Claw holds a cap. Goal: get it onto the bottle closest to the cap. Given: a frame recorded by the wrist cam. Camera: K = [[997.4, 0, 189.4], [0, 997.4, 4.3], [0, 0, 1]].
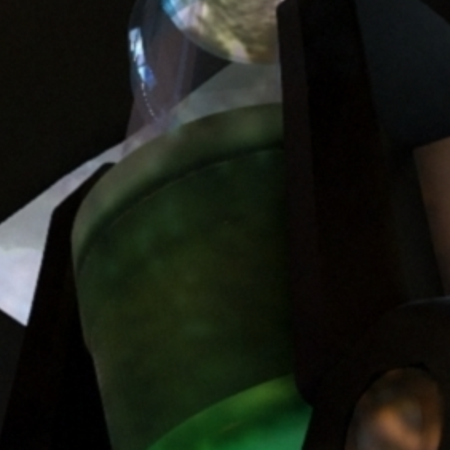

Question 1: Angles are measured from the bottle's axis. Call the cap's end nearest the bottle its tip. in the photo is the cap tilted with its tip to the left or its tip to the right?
left

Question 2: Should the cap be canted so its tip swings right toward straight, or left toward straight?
Right

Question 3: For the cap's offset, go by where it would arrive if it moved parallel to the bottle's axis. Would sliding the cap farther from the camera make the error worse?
No

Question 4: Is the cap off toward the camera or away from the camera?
toward the camera

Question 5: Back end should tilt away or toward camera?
toward
